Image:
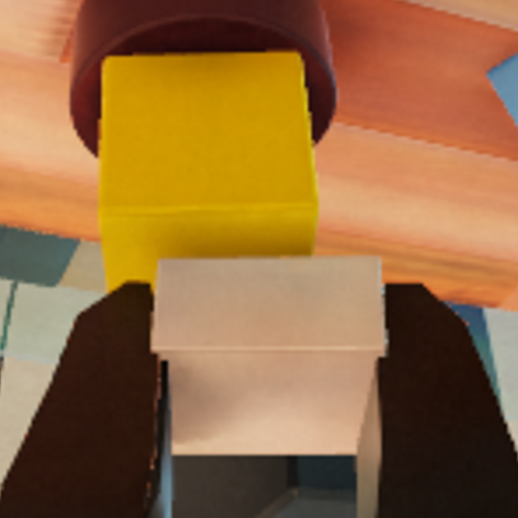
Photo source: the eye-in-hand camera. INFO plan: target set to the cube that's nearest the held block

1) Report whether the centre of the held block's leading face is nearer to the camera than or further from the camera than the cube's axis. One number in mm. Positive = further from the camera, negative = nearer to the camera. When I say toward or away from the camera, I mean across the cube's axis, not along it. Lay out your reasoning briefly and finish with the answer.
Leading end at [269, 317], cube at [208, 272]
Gap along the axis ≈ 4.6 mm
Pushed straight on, it lands at [267, 288]
Its miss has a component of 19.5 px further from the camera
Scale that way ≈ 3.91 px/mm
Offset = 19.5 / 3.91 = 5.0 mm
Answer: 5.0

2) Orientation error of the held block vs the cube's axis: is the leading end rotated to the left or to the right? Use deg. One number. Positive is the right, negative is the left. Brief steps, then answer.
Leading end at [269, 317]
10 mm back along its center line: [268, 380]
If it were straight, that would be at [273, 381]
The difference has a component of 4.7 px to the left
At about 7.64 px/mm, that's 4.7 / 7.64 = 0.6 mm
Its rear end leans asin(0.6 / 10) = 3° that way, so its leading end points to the right
Answer: 3

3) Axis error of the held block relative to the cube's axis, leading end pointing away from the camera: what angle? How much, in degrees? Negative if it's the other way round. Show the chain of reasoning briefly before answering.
If it were straight, the held block would be seen about 59° from end-on
It's seen about 56° from end-on
Its rear end leans 59 - 56 = 3° nearer to the camera, so its leading end points further from the camera
Answer: 3

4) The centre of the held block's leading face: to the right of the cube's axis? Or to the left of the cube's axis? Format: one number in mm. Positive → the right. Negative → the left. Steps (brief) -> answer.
Leading end at [269, 317], cube at [208, 272]
Gap along the axis ≈ 4.6 mm
Pushed straight on, it lands at [267, 288]
Its miss has a component of 57.3 px to the right
Scale that way ≈ 7.31 px/mm
Offset = 57.3 / 7.31 = 7.8 mm
Answer: 7.8

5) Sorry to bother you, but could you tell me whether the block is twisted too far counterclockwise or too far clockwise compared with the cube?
Counterclockwise

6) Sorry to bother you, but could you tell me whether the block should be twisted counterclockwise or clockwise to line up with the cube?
Clockwise
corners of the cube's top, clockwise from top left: [95, 213], [322, 207], [305, 322], [110, 327]
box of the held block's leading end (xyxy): [157, 253, 380, 369]
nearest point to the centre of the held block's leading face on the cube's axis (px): [209, 301]
